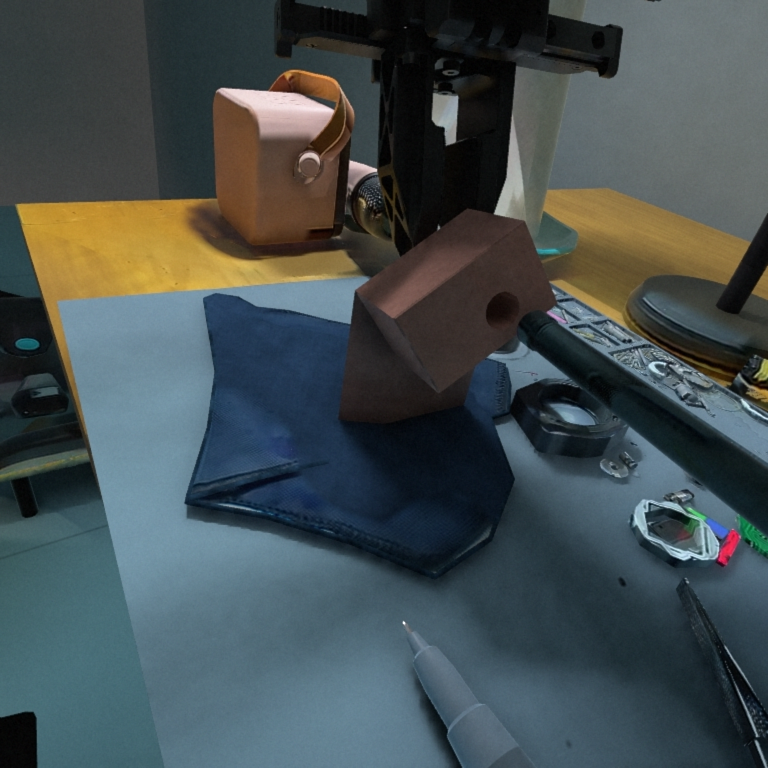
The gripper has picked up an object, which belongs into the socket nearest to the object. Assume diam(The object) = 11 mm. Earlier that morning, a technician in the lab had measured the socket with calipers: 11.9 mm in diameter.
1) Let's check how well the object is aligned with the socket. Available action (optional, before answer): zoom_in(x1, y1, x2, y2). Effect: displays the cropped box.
zoom_in(470, 240, 640, 410)
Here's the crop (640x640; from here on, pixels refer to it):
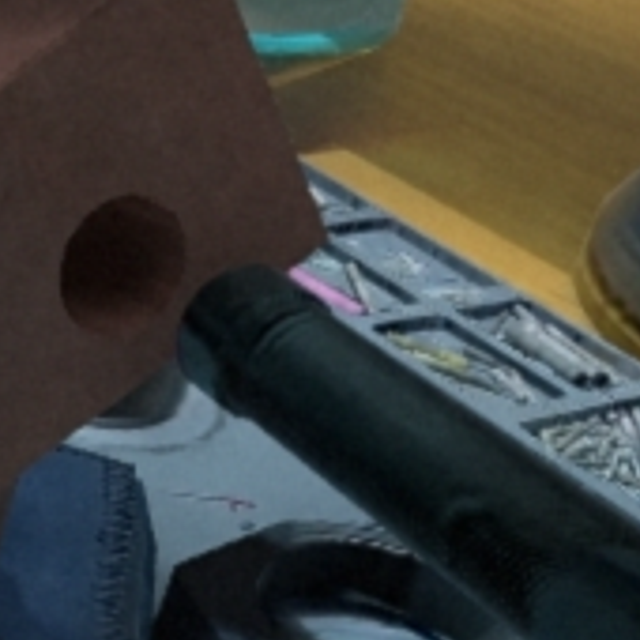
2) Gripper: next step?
Swing the object's rear end 7 degrees toward the top of the picture and 3 degrees to the near side, pivoting on its leading end. Shift the object 6.0 mm to the near side. Then slide it straight in.
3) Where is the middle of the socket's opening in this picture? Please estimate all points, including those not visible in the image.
(123, 266)
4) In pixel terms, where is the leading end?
(230, 323)
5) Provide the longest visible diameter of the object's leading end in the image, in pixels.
145 px
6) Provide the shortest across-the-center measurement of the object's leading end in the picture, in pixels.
102 px
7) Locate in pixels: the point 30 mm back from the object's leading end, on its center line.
(482, 511)
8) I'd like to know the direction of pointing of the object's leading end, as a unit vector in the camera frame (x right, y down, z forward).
[-0.35, -0.50, 0.79]
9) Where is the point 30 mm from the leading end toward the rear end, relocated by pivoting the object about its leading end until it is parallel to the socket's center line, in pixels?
(499, 455)
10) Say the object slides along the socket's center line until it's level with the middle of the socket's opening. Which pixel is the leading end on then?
(174, 296)
